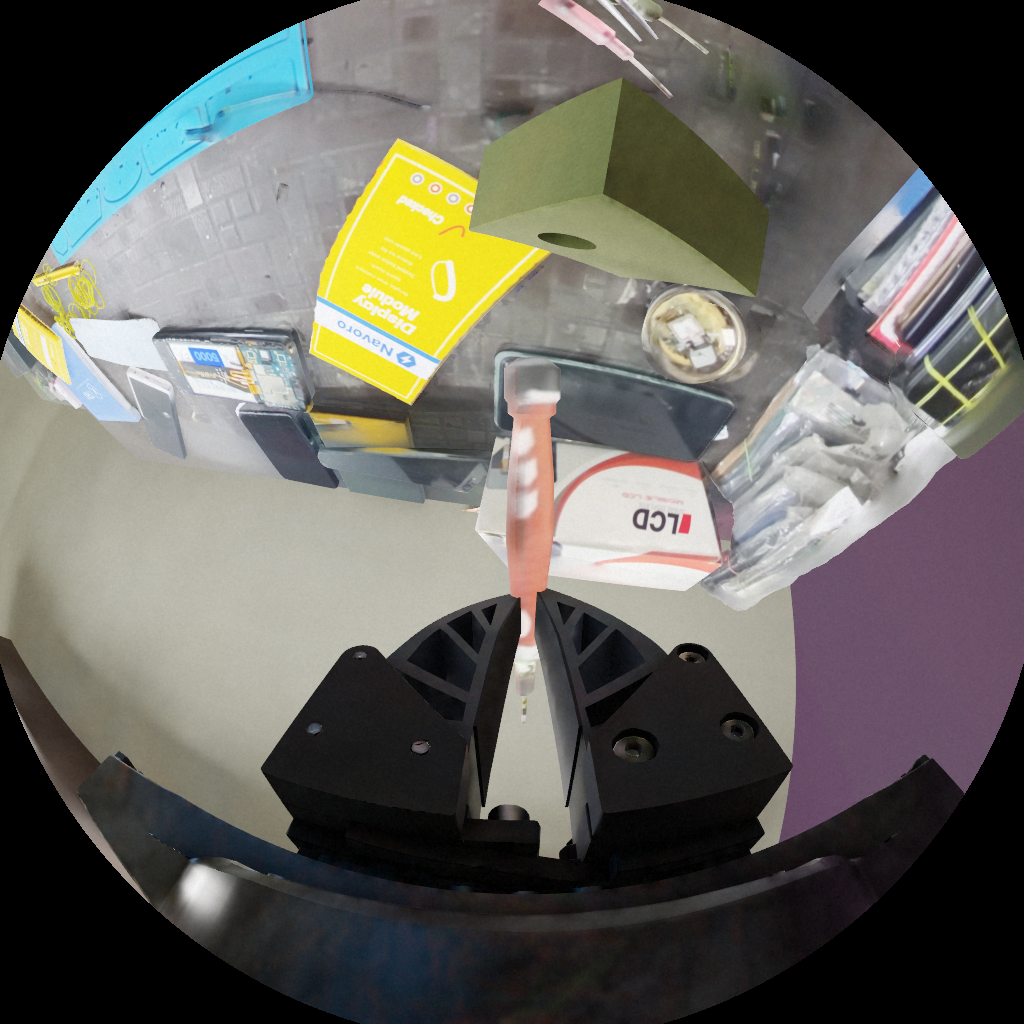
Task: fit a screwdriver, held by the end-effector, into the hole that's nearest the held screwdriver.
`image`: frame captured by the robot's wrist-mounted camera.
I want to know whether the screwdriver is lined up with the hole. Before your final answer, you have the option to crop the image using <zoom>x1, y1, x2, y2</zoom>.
<zoom>320, 90, 760, 530</zoom>
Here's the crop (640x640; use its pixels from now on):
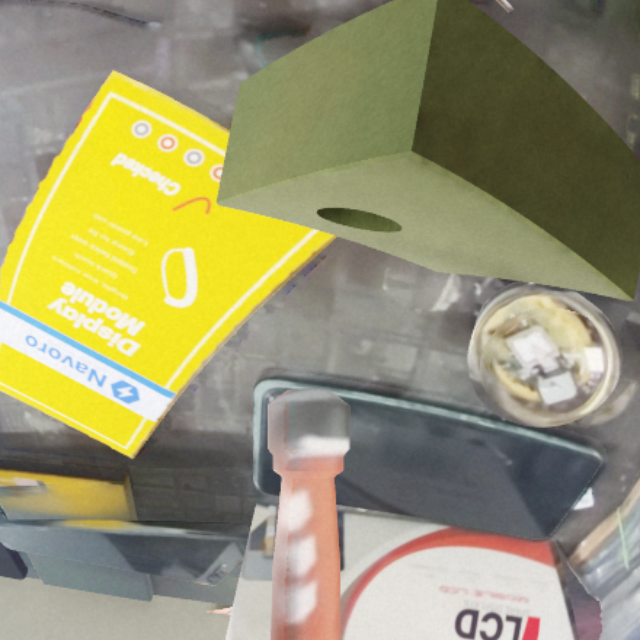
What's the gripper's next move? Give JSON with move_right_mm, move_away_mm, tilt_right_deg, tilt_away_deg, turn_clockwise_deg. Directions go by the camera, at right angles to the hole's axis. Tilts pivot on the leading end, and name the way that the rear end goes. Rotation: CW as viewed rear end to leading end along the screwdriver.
{"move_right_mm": 3.2, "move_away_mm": 3.6, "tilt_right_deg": -10, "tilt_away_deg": 11, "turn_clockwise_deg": 0}
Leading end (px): [309, 390]
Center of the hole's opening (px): [359, 220]
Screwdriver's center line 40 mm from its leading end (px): [305, 598]
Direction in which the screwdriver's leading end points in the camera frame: [0.01, -0.95, -0.32]
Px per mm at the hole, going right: 5.5
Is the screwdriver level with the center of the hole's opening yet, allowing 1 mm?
No
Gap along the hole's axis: 34.7 mm
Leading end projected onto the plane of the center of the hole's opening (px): [342, 212]
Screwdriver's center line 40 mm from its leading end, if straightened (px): [274, 581]
